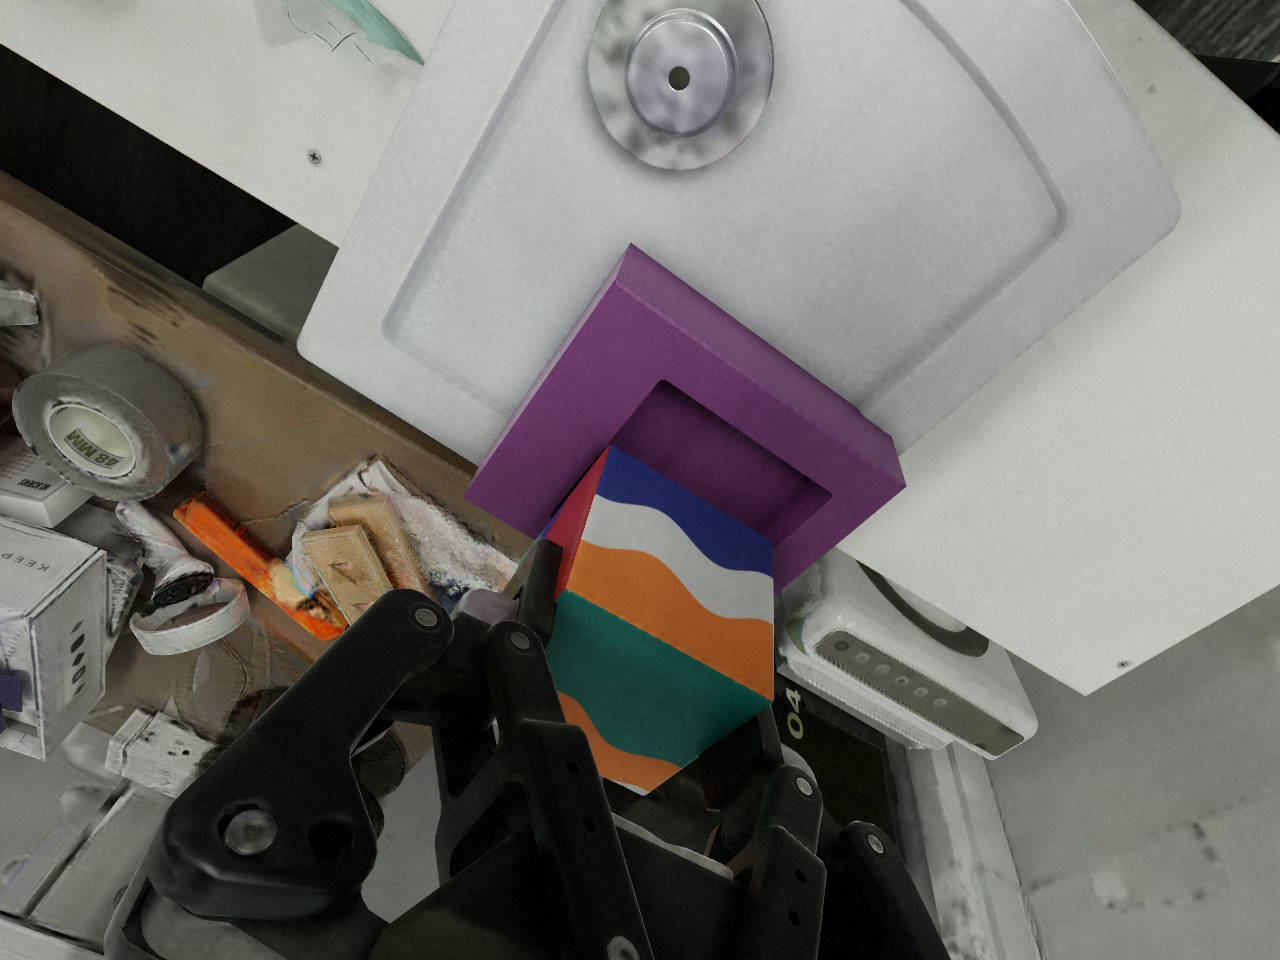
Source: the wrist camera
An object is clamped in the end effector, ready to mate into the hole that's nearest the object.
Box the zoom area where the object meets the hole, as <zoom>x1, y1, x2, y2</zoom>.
<zoom>410, 300, 940, 830</zoom>
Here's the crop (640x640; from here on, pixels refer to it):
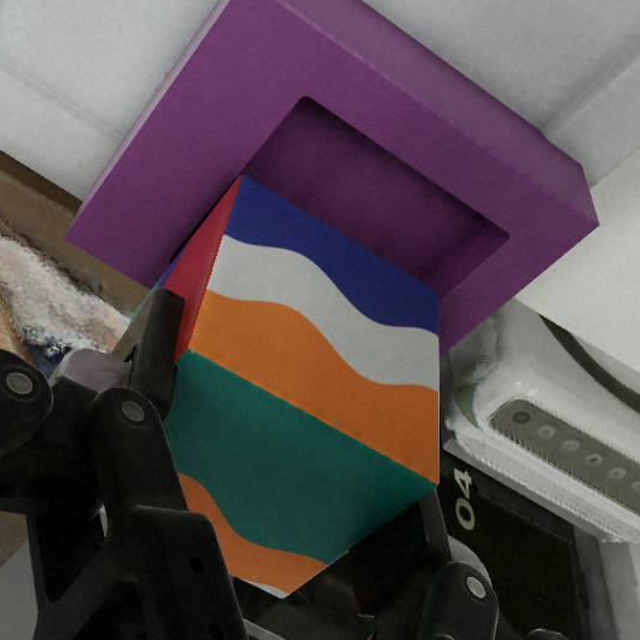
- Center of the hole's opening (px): [332, 249]
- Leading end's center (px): [279, 302]
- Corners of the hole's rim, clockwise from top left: [304, 93], [513, 236], [355, 374], [166, 261]
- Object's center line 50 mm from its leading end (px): [246, 463]
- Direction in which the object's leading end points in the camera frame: [0.14, -0.59, 0.79]
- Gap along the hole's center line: 10 mm
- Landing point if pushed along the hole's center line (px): [284, 277]
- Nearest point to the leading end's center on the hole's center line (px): [330, 273]
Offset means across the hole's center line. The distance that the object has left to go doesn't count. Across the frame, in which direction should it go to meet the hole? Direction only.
right
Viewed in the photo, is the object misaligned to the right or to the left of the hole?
Left
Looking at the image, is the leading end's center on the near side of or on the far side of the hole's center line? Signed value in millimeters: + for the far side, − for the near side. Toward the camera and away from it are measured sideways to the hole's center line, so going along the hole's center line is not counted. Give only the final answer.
+12
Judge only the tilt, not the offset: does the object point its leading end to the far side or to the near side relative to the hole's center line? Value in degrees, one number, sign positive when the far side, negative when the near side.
-1
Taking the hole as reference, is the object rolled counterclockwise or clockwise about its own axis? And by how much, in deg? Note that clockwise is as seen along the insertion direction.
Counterclockwise, 2°
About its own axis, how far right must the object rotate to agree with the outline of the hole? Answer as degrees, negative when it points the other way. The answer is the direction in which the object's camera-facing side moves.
+2
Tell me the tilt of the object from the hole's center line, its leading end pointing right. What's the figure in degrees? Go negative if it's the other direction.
+1
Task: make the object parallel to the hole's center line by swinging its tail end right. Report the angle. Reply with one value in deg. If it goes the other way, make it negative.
+1
